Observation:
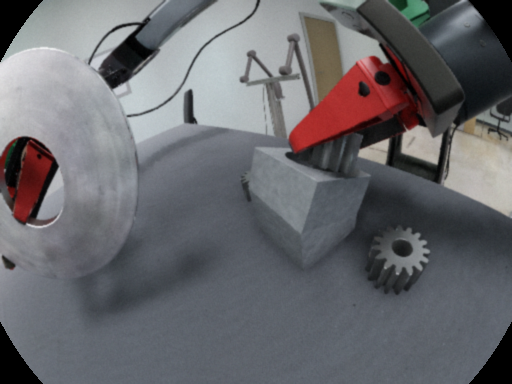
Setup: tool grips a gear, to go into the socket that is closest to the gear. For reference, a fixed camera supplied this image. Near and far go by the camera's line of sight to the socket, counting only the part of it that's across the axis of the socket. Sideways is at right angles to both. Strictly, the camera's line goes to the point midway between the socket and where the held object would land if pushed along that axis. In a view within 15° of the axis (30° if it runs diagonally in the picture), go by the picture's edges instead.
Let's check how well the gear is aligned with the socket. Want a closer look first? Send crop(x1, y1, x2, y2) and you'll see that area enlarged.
crop(230, 120, 370, 260)
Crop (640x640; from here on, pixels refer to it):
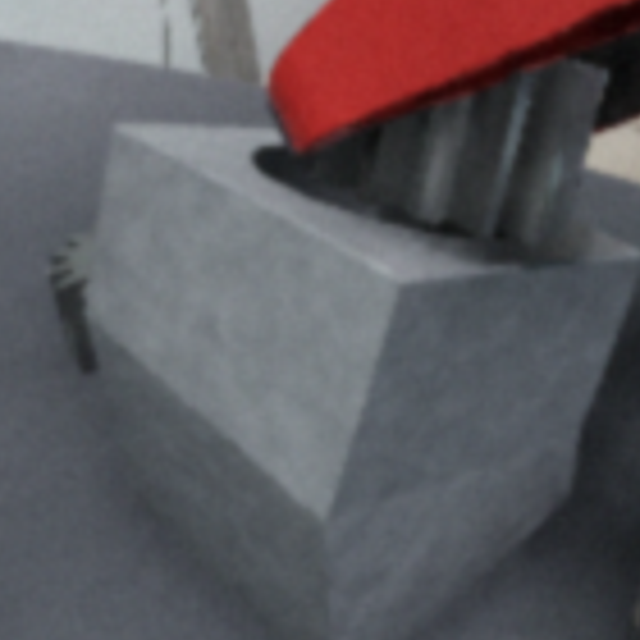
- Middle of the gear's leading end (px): (431, 193)
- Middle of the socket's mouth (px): (385, 186)
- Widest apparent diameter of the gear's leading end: 278 px
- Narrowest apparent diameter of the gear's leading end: 54 px
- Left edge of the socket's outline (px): (252, 150)
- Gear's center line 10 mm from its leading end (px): (446, 129)
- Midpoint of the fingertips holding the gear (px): (383, 155)
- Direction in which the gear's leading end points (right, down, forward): [-0.15, 0.90, 0.40]
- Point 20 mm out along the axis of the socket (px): (415, 61)
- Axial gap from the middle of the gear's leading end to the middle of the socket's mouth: 0.17 cm
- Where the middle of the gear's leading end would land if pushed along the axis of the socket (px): (428, 204)
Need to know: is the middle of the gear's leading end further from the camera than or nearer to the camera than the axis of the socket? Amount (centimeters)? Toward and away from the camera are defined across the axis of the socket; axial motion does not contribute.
Hard to tell from this view: probably between 1.50 cm nearer and 0.10 cm nearer. A closer look or another angle would help.
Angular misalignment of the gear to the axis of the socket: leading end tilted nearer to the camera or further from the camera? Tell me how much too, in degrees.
Nearer, 1°
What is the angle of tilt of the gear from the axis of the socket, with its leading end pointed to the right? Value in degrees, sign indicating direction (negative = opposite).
1
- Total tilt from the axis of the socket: 2°
